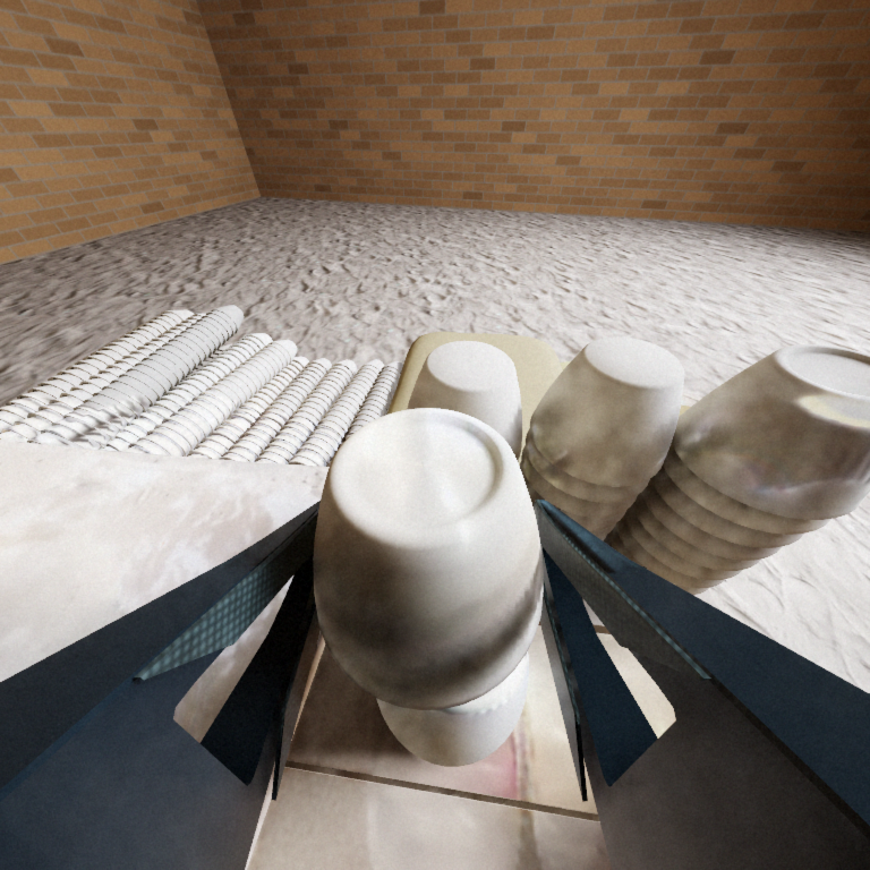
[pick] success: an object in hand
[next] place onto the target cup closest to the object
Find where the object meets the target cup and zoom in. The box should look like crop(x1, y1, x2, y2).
crop(240, 440, 610, 810)
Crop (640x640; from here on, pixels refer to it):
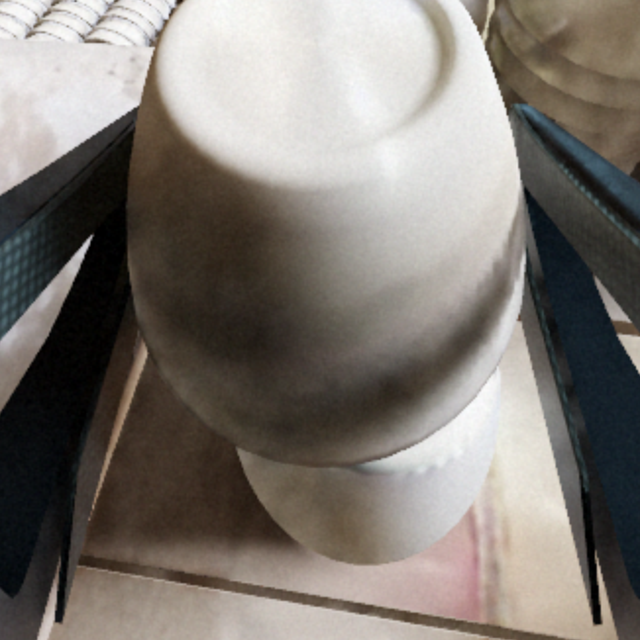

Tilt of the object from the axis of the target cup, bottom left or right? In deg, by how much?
right, 1°

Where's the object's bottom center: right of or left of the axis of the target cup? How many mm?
left, 9 mm

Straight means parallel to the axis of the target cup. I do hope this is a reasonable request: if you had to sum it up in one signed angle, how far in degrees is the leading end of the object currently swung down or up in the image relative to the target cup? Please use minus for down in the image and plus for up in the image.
-6°

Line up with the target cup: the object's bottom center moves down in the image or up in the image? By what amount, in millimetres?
down, 13 mm

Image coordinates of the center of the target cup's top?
(373, 329)

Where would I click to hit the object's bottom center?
(328, 218)

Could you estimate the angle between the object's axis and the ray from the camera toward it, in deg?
26°

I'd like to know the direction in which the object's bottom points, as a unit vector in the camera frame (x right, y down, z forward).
[0.02, 0.76, 0.64]

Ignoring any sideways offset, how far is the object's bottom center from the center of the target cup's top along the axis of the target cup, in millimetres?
Can't tell exactly when looking along the axis: about 13 to 26 mm. A look from the side would help.

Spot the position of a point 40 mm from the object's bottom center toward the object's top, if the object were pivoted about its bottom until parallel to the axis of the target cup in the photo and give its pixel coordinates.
(325, 102)

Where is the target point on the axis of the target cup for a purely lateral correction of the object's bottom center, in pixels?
(380, 298)

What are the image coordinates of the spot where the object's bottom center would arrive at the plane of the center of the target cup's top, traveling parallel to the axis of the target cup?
(329, 259)
